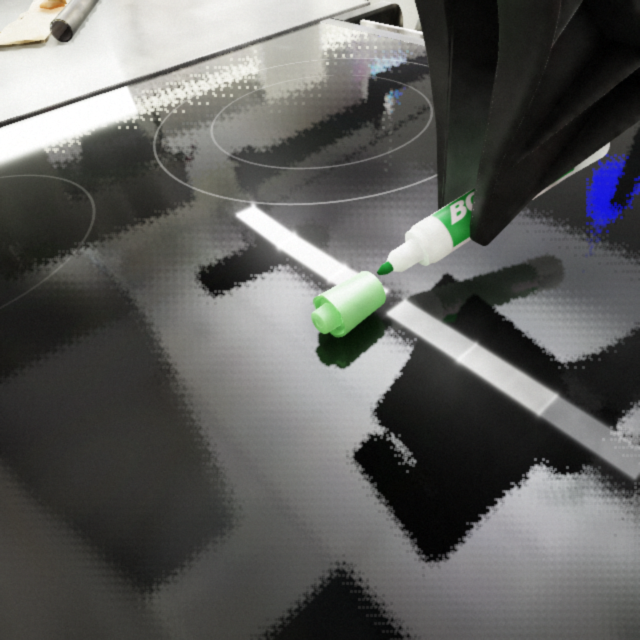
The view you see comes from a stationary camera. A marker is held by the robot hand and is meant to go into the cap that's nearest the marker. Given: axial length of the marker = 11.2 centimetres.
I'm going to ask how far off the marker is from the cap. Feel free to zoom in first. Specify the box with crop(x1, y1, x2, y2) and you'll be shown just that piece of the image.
crop(340, 210, 440, 310)
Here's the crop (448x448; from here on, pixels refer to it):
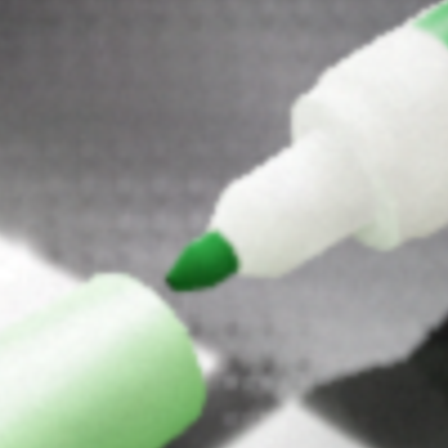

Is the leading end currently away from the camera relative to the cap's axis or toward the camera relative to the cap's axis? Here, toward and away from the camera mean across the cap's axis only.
toward

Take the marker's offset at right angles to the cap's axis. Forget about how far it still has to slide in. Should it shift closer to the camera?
No

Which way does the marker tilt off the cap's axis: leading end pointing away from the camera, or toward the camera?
away

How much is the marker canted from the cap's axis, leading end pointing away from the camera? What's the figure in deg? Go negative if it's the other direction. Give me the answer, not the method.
16

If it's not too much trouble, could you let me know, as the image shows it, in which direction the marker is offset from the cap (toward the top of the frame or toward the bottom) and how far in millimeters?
Toward the top of the frame, 3.5 mm
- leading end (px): [170, 285]
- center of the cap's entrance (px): [142, 350]
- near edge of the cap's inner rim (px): [179, 327]
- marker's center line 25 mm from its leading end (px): [396, 141]
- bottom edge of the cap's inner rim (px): [186, 417]
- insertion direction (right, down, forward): [-0.76, 0.50, -0.41]
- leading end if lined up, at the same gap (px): [173, 330]
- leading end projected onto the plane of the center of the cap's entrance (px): [139, 305]
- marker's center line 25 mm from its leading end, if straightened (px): [361, 160]
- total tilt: 16°
